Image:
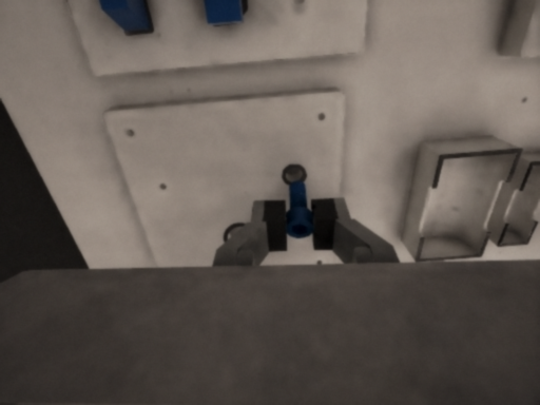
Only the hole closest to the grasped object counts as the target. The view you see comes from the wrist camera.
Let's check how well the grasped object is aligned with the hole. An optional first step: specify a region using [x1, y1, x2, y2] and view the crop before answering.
[250, 140, 360, 250]
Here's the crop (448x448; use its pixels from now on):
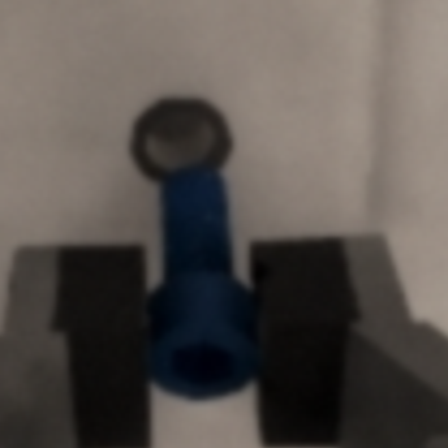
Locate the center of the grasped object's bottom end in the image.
(193, 187)
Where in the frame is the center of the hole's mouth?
(180, 143)
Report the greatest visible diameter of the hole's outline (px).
70 px
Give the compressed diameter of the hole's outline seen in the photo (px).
63 px
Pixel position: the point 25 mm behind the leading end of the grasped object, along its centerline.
(200, 338)
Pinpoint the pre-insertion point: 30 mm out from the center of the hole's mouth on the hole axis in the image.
(210, 262)
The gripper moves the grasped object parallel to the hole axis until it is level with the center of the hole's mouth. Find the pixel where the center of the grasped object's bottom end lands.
(188, 168)
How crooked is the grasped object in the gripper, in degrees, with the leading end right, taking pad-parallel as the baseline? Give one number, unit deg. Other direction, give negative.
+1
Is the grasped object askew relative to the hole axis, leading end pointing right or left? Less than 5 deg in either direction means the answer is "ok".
Right
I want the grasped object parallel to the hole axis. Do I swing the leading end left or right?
Left
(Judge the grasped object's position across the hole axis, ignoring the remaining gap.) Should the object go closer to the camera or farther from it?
Closer
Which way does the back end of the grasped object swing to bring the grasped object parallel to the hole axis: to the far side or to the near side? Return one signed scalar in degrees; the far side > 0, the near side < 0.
-13
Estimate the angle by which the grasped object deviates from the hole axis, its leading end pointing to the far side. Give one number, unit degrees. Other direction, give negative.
-13
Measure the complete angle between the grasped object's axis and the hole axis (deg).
15 deg
